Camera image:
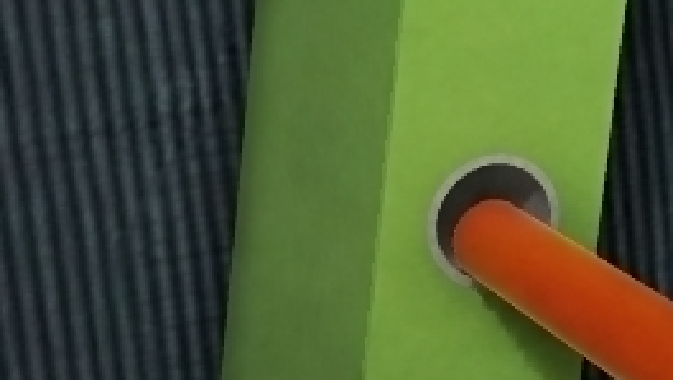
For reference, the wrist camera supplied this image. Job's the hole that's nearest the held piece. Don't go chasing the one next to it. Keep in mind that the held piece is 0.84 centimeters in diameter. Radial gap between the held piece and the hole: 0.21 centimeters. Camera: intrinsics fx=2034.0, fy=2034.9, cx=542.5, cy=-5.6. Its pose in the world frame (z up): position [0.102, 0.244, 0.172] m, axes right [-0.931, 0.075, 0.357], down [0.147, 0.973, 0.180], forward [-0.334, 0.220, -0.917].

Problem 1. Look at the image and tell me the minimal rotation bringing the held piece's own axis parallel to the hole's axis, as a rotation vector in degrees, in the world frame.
[0, 4, 0]
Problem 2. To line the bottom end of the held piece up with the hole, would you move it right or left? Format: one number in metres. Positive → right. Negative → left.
0.0009
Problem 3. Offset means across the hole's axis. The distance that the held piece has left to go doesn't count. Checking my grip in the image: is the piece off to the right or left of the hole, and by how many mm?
Left, 0.9 mm
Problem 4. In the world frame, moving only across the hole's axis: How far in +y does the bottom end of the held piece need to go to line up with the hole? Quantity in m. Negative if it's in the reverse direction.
-0.0012
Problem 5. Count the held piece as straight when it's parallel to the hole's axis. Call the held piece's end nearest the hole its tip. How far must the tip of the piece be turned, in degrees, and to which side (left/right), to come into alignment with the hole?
4 degrees, right
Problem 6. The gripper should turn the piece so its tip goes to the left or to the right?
So the tip goes to the right.
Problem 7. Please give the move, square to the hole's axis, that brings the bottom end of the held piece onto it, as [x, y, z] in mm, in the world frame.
[-1.0, -1.2, 0.0]
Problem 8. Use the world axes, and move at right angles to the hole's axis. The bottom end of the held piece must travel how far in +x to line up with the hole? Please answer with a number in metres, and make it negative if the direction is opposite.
-0.0010
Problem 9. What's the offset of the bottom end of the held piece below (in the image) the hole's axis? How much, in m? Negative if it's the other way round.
0.0013
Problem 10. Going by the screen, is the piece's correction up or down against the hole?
The correction is up on the screen.
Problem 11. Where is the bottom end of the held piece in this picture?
[489, 238]
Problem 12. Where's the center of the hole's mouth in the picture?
[494, 222]
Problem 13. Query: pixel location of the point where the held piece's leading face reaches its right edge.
[526, 232]
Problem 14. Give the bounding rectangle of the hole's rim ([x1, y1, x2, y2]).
[436, 163, 550, 280]
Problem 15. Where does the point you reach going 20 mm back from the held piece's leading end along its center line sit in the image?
[574, 294]
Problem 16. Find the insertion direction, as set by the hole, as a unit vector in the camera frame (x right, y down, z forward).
[-0.36, -0.18, 0.92]
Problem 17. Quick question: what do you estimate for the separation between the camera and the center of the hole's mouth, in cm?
21.3 cm
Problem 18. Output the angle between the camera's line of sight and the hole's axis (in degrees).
26
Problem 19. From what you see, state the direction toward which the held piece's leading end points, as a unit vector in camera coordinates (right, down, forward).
[-0.43, -0.16, 0.89]
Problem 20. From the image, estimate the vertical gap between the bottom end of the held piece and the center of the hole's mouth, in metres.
0.0011
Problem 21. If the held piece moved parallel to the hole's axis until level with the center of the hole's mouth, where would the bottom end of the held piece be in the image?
[485, 235]
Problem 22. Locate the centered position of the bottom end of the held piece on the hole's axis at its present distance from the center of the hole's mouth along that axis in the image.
[497, 225]
